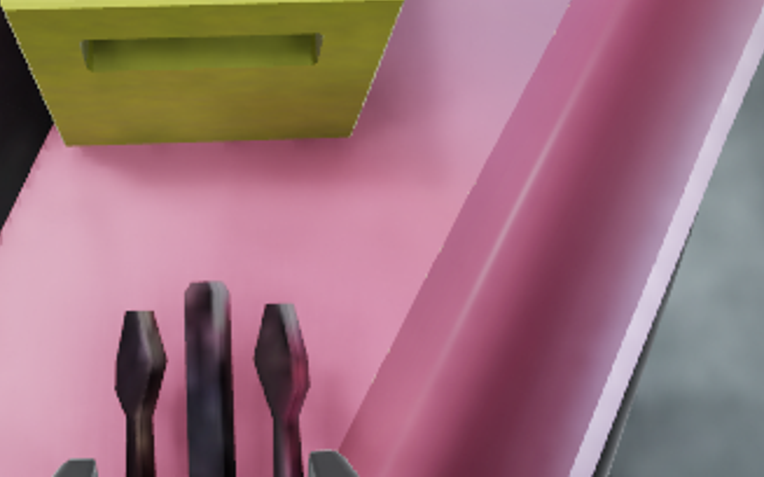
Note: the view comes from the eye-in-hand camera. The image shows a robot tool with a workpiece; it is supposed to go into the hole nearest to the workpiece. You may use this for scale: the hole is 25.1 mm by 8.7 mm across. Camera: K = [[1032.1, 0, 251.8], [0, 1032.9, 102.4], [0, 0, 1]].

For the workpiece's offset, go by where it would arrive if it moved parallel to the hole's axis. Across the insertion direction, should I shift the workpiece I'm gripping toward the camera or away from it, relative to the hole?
I should shift it toward the camera.
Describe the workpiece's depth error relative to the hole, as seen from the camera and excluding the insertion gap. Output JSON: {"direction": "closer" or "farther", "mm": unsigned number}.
{"direction": "farther", "mm": 7.7}
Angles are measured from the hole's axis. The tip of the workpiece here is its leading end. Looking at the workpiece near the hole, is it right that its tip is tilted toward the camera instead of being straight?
Yes
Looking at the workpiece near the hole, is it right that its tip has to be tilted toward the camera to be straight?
No
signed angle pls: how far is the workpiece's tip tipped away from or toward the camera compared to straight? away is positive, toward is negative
-7°
